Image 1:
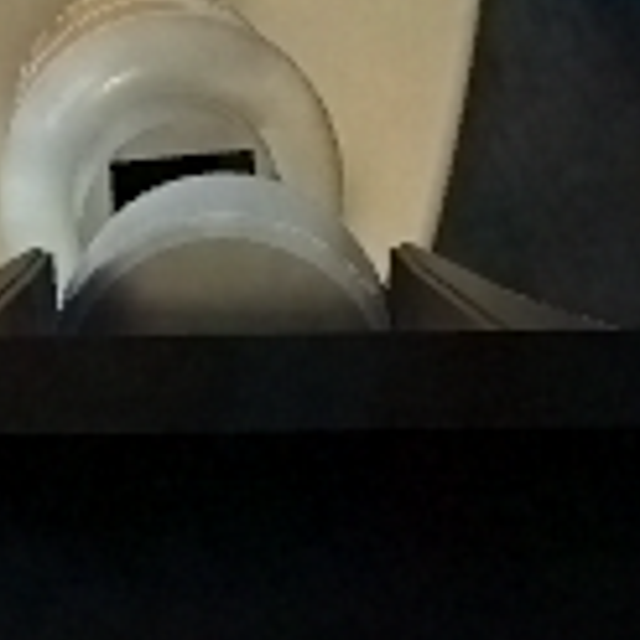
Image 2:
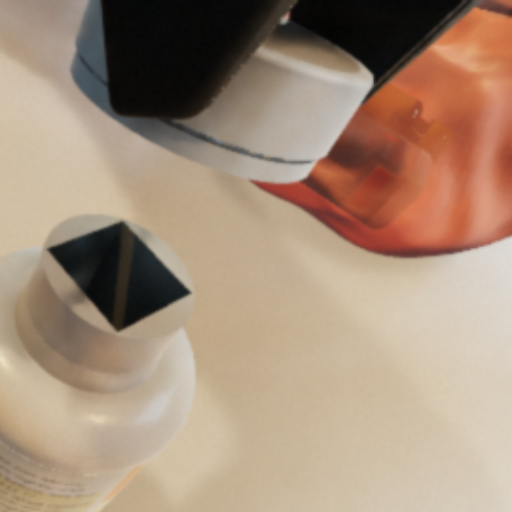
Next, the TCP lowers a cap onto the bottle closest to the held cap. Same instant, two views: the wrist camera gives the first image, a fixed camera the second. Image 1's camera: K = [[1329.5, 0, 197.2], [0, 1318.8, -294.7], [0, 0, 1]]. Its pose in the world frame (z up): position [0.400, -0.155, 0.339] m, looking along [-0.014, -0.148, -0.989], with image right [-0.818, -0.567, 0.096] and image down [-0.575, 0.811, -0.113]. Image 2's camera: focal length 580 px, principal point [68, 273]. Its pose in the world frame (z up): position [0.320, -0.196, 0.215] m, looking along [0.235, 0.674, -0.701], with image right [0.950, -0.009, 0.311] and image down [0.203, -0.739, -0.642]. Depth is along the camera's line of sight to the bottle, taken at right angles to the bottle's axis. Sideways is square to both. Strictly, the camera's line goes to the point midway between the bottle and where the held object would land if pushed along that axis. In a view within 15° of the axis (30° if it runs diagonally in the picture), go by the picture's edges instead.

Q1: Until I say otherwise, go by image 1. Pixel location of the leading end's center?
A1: [225, 332]
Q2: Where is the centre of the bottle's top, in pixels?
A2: [186, 230]
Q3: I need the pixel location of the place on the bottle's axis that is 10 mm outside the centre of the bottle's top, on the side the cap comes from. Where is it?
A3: [193, 250]
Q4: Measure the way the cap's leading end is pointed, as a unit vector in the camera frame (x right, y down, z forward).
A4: [0.02, -0.02, 1.00]
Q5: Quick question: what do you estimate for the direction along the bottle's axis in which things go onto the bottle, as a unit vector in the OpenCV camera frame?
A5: [-0.10, 0.11, 0.99]
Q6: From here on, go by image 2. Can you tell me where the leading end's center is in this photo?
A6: [191, 111]
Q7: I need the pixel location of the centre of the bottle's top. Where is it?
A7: [120, 271]
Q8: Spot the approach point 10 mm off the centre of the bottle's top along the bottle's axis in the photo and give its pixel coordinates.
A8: [141, 235]
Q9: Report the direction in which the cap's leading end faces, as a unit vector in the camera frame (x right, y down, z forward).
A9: [-0.33, 0.76, 0.57]
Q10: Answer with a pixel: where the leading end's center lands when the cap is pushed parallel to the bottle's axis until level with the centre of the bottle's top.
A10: [107, 264]
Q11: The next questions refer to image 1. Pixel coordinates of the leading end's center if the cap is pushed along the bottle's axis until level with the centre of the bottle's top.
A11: [197, 246]
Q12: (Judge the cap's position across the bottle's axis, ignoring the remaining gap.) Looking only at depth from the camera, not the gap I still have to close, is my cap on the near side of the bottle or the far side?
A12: It's on the far side.
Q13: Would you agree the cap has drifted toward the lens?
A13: No
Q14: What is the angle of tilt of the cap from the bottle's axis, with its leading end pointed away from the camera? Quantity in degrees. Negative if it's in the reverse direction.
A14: -5.0
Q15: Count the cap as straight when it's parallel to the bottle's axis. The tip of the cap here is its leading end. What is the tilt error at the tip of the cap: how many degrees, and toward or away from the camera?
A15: 5.0° toward the camera
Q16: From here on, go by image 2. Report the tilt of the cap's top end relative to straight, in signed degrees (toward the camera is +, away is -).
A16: -9.6°
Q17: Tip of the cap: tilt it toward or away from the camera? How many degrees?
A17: Away, 9.6°
